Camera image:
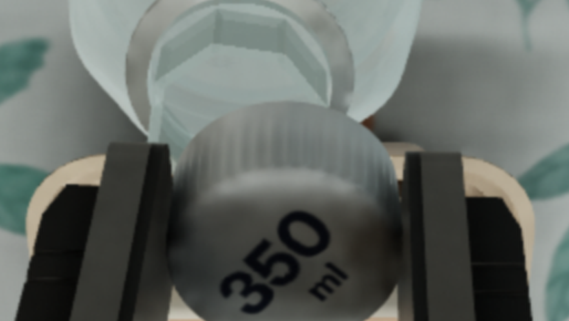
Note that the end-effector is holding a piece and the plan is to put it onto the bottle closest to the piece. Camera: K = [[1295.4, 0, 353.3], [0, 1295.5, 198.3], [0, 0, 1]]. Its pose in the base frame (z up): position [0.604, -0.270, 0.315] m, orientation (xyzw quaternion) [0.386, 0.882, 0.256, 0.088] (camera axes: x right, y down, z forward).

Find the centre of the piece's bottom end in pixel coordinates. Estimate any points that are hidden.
(285, 192)
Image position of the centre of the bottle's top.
(237, 126)
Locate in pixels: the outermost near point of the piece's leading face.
(290, 99)
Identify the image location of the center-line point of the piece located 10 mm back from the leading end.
(285, 242)
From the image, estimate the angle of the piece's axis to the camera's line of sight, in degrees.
39
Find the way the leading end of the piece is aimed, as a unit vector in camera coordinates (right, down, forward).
[-0.04, -0.63, 0.77]
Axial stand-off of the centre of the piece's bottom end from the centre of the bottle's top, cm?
0.5 cm
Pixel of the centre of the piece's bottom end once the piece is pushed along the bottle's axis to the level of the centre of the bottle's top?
(285, 171)
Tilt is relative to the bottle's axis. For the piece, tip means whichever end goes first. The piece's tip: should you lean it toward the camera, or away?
away
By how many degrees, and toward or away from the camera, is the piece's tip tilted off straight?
8 degrees, toward the camera.
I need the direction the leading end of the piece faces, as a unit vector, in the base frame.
[-0.10, -0.10, -0.99]
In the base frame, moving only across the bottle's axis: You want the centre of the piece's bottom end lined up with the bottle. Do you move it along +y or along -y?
-y
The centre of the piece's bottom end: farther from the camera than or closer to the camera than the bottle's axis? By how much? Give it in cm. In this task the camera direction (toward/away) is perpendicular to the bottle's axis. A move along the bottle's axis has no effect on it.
0.7 cm farther
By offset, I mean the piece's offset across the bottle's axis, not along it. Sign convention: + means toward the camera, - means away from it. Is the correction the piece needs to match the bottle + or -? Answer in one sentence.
The correction is +.
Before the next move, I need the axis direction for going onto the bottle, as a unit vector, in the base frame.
[0.00, 0.00, -1.00]
